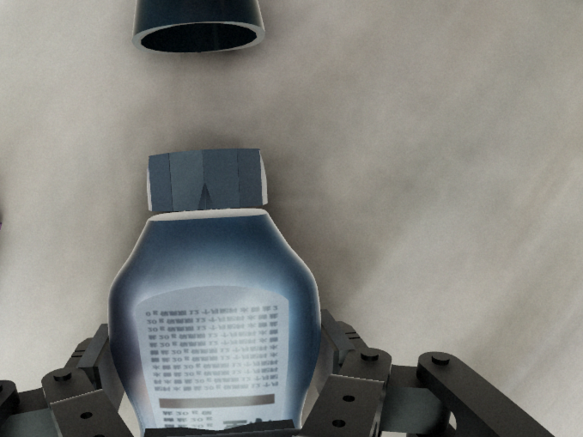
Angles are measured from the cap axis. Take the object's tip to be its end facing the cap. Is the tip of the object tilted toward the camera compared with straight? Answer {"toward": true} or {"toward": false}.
{"toward": false}
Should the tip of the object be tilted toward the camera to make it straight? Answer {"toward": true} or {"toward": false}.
{"toward": true}
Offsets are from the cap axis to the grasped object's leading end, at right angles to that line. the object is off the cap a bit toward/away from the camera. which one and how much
toward, 4 mm
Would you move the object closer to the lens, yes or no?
No
